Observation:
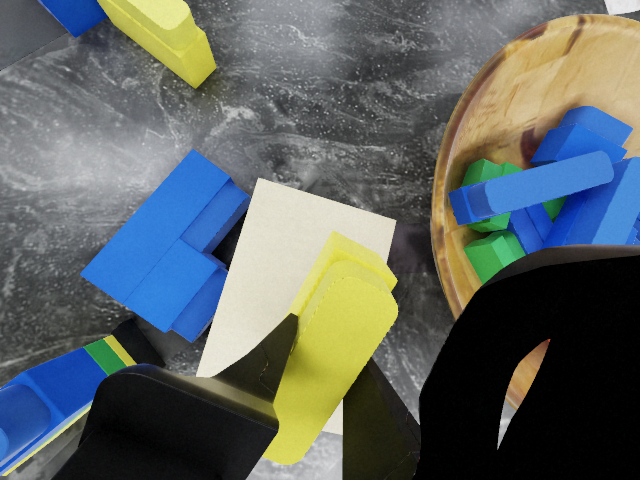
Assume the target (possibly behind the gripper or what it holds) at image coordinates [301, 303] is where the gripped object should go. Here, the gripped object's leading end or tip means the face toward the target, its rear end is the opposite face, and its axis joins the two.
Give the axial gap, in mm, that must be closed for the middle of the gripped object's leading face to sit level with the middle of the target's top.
Unclear from nearly end-on: probably 24 to 44 mm. A look from the side would settle it.
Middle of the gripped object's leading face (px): [318, 308]
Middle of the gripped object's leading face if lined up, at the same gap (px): [304, 310]
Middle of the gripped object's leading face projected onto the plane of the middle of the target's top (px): [312, 302]
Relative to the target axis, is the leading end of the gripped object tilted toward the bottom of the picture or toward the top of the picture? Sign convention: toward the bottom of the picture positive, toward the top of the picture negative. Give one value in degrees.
-19
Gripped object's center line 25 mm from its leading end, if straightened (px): [324, 317]
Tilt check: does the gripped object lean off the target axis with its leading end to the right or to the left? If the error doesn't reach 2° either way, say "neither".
Right
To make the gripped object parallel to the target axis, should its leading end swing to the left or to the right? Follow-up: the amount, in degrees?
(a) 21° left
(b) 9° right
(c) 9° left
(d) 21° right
c
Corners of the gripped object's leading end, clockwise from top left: [332, 229], [380, 254], [305, 376], [262, 356]
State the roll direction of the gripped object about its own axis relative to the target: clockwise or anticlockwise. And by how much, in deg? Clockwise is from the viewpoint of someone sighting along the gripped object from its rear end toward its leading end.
Clockwise, 12°
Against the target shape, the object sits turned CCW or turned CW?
CW
